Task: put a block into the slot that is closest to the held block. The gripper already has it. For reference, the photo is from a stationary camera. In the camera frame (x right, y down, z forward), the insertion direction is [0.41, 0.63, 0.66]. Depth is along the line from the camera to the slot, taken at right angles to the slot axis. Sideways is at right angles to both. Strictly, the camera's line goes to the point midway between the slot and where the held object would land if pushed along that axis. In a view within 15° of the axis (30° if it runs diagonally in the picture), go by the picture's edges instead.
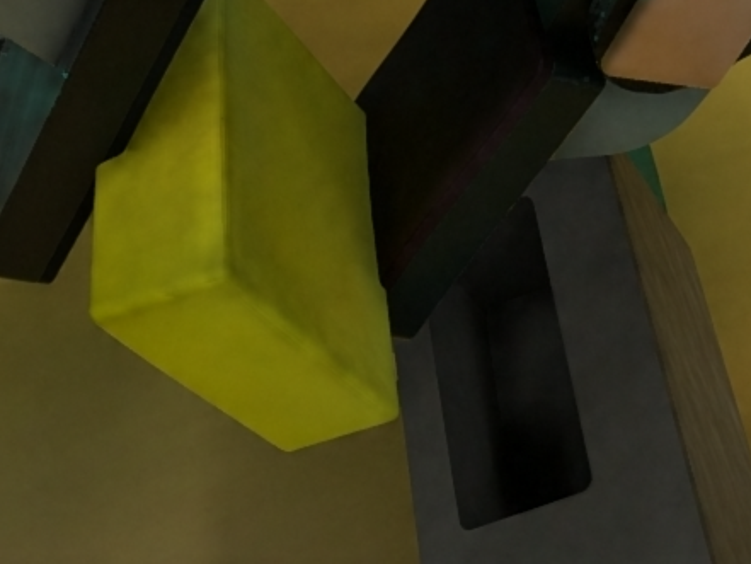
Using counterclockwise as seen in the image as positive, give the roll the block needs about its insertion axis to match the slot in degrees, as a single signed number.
2.3

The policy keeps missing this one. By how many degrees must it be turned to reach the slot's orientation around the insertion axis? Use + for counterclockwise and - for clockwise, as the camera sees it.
2.3°

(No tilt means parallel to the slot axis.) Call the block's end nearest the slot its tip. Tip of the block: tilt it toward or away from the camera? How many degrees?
Toward, 1.8°

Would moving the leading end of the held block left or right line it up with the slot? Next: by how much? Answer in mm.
6.5 mm right

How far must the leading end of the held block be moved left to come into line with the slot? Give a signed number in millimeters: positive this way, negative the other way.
-6.5

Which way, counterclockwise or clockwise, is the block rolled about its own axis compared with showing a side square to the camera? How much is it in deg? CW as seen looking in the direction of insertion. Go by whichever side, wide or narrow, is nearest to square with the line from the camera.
35.0 degrees clockwise

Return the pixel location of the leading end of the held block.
[333, 280]

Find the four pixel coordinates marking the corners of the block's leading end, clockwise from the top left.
[271, 159], [376, 118], [407, 424], [284, 466]

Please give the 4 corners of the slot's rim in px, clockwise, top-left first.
[416, 237], [530, 190], [594, 486], [459, 537]

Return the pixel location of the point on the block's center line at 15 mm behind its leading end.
[249, 201]

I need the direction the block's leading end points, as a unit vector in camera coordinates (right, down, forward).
[0.40, 0.60, 0.69]

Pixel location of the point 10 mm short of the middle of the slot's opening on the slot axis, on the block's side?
[455, 305]

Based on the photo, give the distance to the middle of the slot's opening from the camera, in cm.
16.9 cm

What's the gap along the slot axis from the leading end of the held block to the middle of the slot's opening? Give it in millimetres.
24.5 mm

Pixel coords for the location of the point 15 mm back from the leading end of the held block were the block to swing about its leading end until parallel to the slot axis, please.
[249, 196]

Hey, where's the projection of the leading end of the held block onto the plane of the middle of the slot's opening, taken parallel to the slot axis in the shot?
[449, 395]

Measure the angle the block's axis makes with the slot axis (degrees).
2.1
